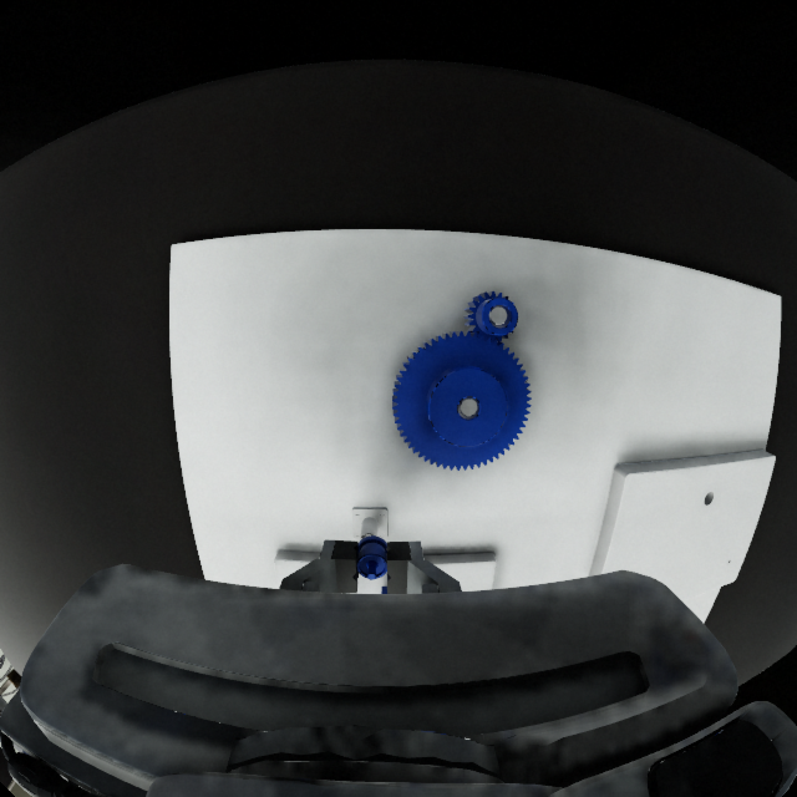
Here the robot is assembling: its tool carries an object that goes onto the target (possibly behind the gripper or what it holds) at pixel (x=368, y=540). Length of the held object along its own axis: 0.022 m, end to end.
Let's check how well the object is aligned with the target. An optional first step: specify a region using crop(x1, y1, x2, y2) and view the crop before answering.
crop(330, 480, 460, 610)
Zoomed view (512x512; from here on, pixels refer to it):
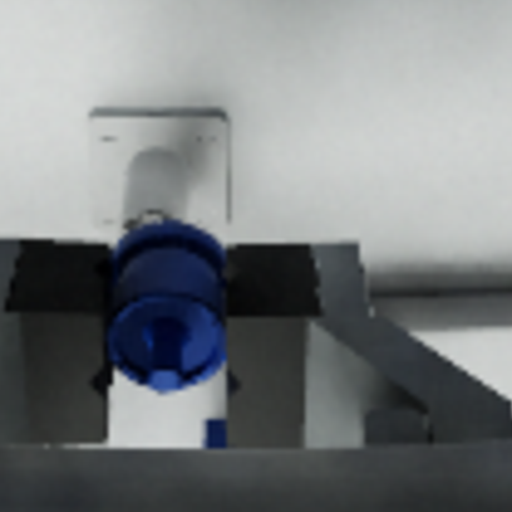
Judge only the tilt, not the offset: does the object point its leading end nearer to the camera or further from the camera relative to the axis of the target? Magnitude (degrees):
1.5° further
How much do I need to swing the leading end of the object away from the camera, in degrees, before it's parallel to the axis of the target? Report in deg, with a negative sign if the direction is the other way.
-1.5
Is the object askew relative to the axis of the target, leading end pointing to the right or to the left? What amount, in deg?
0.8° left
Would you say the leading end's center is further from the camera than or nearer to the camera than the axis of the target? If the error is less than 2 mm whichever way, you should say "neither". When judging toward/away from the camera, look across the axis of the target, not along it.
neither
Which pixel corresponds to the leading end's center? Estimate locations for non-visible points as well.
(170, 271)
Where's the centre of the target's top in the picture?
(152, 238)
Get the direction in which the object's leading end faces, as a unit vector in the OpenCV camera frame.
[-0.04, -0.16, 0.99]
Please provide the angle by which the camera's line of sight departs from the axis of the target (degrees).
32.1
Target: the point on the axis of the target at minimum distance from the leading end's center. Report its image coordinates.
(150, 259)
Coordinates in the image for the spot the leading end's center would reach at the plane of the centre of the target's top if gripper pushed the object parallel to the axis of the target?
(171, 249)
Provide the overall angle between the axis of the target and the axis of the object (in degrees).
1.7
